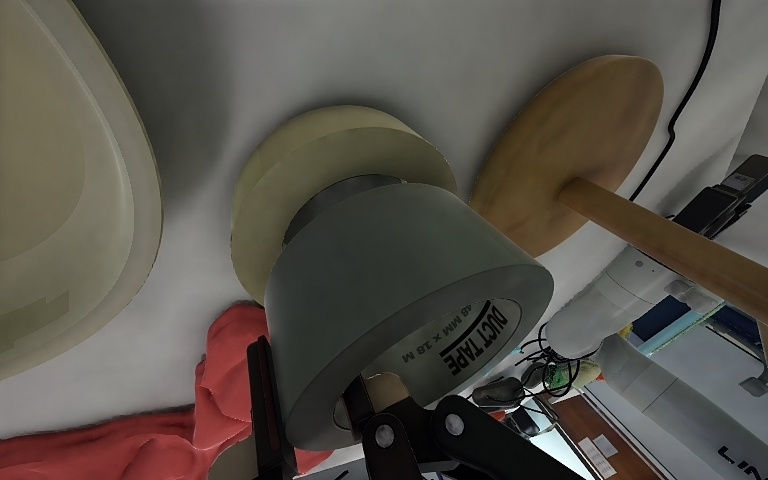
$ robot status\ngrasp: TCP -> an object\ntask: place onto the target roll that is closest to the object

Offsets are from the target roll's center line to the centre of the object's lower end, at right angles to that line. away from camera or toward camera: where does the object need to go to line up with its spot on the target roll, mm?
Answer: toward camera, 10 mm

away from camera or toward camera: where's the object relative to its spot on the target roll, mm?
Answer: away from camera, 10 mm
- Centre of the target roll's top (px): [362, 245]
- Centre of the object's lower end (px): [381, 280]
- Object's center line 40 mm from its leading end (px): [424, 355]
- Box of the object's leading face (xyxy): [264, 182, 472, 347]
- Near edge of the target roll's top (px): [303, 143]
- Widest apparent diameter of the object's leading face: 226 px
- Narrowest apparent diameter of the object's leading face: 138 px
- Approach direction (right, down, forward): [-0.41, -0.60, 0.69]
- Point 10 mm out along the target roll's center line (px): [369, 258]
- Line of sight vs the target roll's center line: 45 degrees

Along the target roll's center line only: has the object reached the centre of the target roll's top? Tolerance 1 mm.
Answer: No
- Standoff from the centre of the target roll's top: 17 mm
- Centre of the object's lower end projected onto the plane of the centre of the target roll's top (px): [368, 257]
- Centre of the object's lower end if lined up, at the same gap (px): [375, 269]
